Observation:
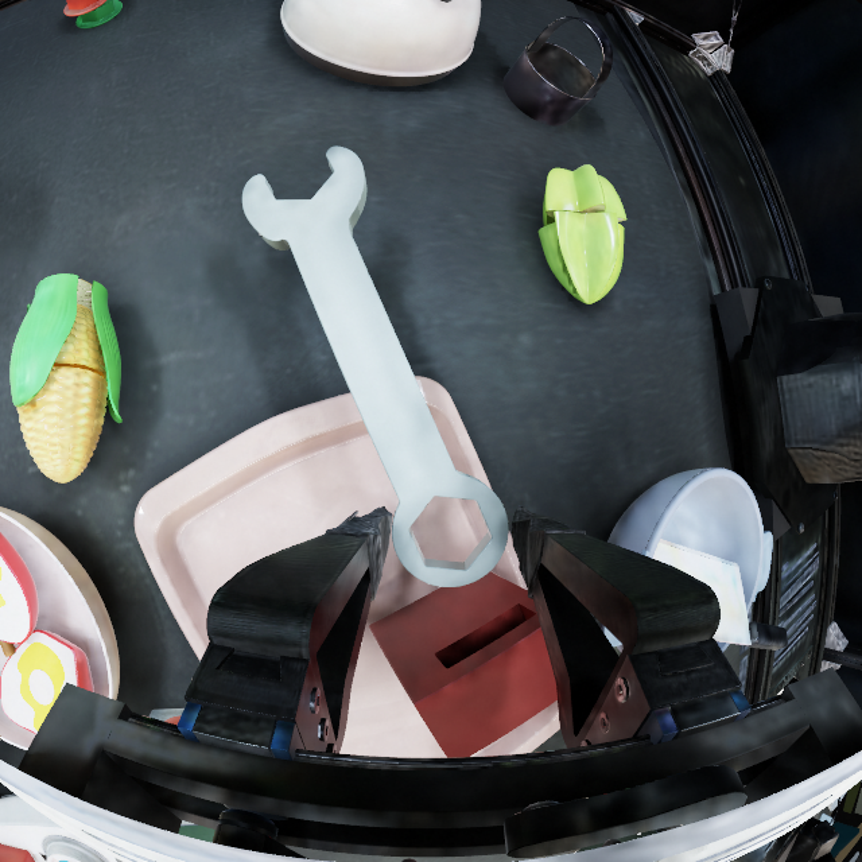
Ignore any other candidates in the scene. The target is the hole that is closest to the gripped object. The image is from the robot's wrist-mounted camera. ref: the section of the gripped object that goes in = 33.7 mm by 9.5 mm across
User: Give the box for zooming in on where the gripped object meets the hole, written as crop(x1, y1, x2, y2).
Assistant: crop(180, 280, 710, 810)
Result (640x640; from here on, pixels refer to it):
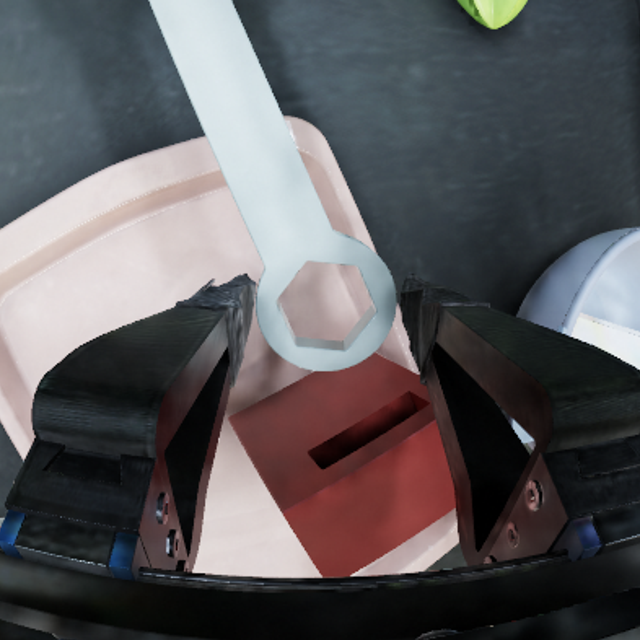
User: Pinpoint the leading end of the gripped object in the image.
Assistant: (352, 359)
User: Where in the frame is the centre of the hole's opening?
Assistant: (368, 429)
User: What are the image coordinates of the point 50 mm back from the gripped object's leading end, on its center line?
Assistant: (278, 196)
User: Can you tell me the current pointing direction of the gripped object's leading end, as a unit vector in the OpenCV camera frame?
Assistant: [0.41, 0.91, 0.03]
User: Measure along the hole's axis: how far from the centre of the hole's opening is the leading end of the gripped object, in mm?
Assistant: 23.2 mm
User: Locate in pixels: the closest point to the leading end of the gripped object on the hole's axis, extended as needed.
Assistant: (340, 365)
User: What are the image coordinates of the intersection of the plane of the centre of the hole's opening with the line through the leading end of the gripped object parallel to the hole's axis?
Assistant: (380, 423)
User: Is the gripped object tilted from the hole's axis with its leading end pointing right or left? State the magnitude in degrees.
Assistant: Right, 1°
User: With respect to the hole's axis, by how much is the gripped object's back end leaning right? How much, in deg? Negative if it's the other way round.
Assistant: -1
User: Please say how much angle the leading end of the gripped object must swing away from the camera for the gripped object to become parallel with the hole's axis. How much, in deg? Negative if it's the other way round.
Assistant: 3
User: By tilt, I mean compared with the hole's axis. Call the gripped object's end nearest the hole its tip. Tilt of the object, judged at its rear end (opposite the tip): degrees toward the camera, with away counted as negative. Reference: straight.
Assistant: -3°
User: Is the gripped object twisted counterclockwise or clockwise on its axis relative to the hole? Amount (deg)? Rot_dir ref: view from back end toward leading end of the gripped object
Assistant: Clockwise, 17°
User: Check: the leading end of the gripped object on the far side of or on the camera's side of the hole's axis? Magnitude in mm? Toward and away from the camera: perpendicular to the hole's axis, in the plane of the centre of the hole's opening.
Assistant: Far side, 0.1 mm
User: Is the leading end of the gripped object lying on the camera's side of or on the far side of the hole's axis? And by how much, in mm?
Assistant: Far side, 0.1 mm
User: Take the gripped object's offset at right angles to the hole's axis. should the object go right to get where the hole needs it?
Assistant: no
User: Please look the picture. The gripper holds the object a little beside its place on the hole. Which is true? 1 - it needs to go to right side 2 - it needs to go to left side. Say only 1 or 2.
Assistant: 2
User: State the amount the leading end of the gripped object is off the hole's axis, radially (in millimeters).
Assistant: 3.8 mm
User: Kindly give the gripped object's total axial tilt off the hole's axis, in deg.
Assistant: 4°
